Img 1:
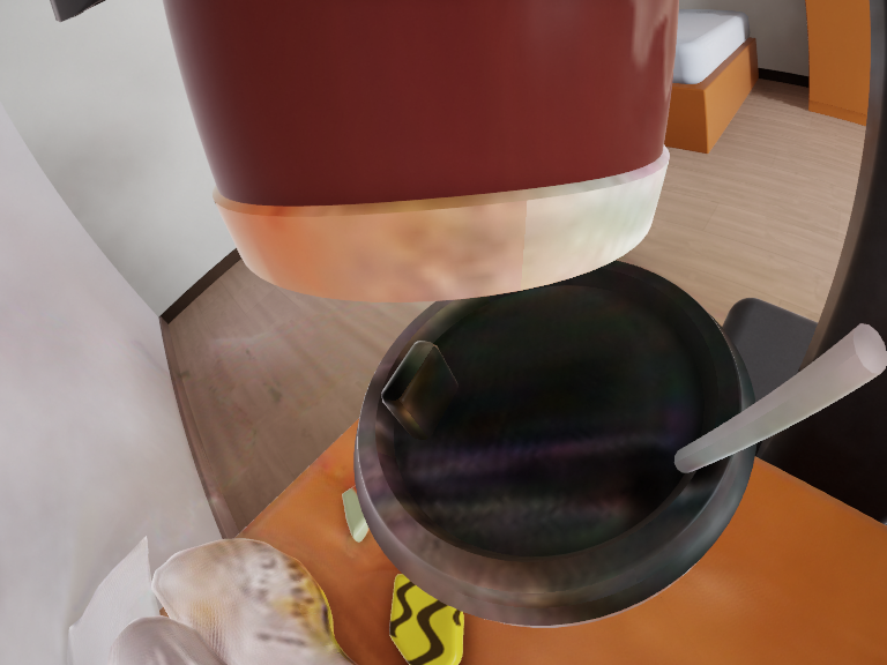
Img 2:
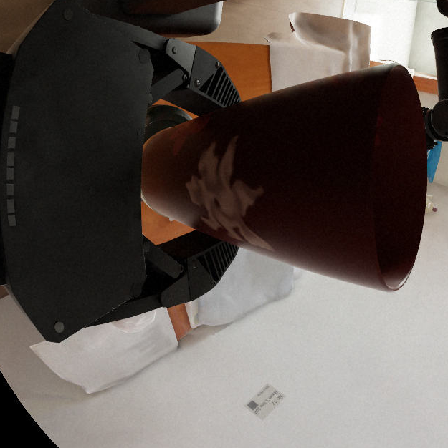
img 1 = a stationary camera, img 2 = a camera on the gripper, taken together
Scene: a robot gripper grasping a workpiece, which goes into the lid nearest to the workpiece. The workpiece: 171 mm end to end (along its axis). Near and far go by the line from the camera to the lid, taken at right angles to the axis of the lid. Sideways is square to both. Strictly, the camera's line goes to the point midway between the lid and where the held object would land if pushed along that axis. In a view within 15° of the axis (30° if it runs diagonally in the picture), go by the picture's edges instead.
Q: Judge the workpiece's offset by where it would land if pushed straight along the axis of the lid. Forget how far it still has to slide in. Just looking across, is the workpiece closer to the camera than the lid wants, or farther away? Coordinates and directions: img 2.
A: closer
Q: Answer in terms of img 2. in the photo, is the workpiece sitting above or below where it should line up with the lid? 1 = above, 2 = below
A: 2
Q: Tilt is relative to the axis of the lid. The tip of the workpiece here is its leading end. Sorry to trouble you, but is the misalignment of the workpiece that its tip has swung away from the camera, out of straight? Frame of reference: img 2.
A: Yes
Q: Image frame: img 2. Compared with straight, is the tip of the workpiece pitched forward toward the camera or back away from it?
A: The tip is pitched back away from the camera.
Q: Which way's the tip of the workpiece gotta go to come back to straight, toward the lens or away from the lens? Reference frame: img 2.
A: Toward
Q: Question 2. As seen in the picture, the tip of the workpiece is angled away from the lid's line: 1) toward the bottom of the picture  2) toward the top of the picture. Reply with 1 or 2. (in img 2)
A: 1
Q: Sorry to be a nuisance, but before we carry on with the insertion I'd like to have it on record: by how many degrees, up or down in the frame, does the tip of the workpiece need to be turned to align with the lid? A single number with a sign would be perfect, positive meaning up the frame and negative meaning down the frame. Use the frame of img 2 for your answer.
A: +15°
